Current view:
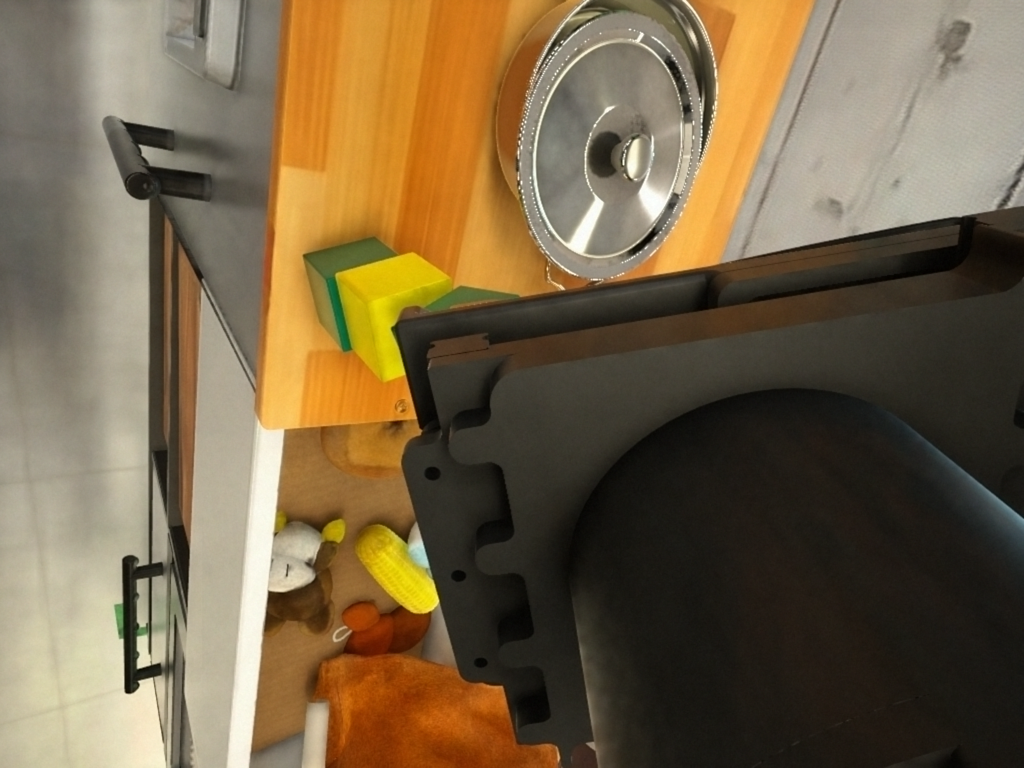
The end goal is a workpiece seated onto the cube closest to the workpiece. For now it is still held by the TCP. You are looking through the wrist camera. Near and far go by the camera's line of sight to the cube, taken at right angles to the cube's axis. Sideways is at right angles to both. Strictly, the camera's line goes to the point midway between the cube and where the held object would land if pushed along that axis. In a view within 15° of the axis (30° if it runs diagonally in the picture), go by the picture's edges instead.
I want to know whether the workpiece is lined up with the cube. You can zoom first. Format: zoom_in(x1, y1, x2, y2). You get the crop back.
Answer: zoom_in(340, 240, 540, 440)
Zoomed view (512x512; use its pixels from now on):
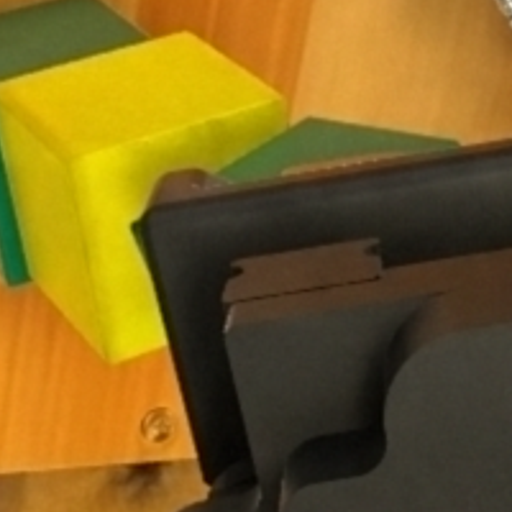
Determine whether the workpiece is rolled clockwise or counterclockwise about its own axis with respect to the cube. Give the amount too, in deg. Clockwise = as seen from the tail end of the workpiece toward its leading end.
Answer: counterclockwise, 9°
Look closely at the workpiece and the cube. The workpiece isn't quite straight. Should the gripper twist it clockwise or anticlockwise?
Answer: clockwise
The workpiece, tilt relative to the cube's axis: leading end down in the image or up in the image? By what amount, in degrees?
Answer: down, 15°
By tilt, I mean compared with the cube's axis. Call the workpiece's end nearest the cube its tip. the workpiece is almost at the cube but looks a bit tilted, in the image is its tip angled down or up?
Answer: its tip is angled down.
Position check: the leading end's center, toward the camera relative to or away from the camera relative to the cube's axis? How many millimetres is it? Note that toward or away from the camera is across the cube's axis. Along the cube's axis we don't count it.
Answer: away, 4.4 mm
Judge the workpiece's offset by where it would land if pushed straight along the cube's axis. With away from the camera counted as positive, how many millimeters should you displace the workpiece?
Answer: -4.4 mm
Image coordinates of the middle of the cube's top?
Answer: [197, 233]
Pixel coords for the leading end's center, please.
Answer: [259, 268]
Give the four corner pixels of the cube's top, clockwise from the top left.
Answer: [66, 161], [288, 95], [311, 296], [108, 369]
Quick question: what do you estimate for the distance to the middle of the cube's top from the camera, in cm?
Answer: 20.9 cm
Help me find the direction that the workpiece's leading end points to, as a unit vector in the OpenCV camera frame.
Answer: [-0.65, -0.21, 0.73]
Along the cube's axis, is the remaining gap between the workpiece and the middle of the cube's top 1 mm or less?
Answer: no
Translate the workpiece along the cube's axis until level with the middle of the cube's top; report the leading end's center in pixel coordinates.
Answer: [229, 241]
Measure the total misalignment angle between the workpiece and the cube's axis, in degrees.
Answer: 15°
